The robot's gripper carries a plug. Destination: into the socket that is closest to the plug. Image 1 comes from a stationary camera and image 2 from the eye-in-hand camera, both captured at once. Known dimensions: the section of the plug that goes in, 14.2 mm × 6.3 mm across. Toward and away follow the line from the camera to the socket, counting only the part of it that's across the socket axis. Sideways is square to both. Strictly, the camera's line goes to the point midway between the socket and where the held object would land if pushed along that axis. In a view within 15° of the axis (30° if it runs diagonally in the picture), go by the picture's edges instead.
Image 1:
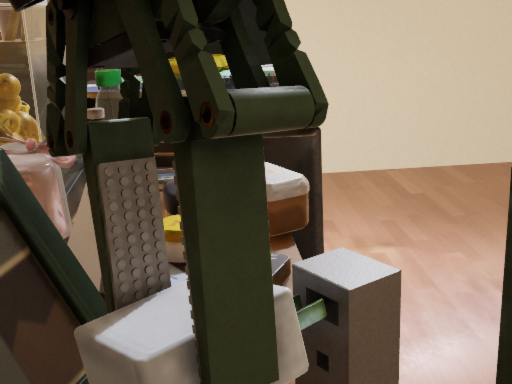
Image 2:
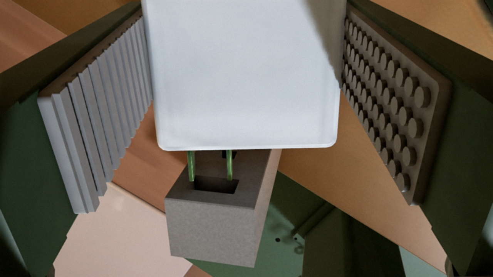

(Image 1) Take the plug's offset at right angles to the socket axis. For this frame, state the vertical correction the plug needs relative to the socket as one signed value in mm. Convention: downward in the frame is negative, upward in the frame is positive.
-2 mm

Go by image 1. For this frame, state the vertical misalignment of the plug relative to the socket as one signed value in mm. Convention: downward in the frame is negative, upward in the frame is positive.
+2 mm

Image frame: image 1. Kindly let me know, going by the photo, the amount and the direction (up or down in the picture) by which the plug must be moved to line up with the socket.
Down, 2 mm

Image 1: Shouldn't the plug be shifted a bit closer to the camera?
No

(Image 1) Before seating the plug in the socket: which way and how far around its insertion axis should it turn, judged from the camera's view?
clockwise 12°

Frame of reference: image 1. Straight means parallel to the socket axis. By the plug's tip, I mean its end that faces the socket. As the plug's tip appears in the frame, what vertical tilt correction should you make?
Tip tilted down
